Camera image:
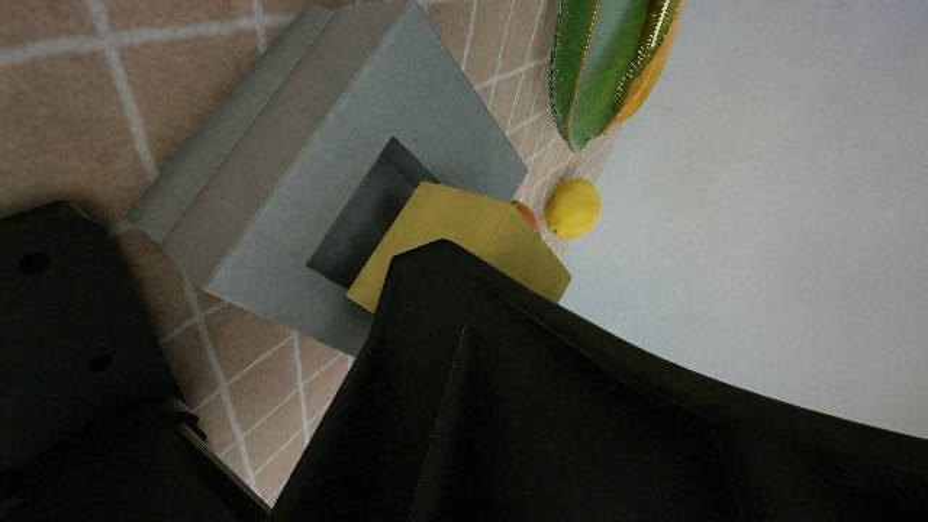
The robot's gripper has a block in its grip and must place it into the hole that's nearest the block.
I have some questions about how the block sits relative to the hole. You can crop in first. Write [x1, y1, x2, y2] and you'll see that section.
[220, 60, 660, 500]
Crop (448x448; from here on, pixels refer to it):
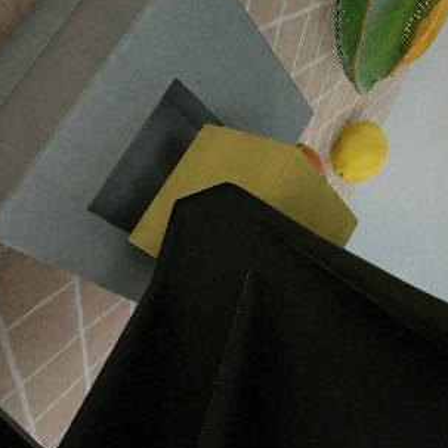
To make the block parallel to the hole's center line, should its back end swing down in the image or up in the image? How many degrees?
0°
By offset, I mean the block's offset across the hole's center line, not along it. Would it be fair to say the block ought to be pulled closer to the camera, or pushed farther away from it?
pulled
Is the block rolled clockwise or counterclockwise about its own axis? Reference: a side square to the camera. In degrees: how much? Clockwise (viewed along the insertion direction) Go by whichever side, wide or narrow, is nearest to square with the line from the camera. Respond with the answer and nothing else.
Clockwise, 11°
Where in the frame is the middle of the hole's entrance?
(184, 181)
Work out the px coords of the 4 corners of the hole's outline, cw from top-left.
(177, 74), (257, 160), (189, 270), (85, 209)
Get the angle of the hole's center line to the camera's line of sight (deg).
39°
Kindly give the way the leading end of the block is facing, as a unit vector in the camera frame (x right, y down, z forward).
[-0.69, -0.27, 0.67]
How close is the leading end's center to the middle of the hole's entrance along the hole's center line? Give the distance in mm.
5.2 mm
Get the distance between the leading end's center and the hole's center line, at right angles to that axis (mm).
8.8 mm
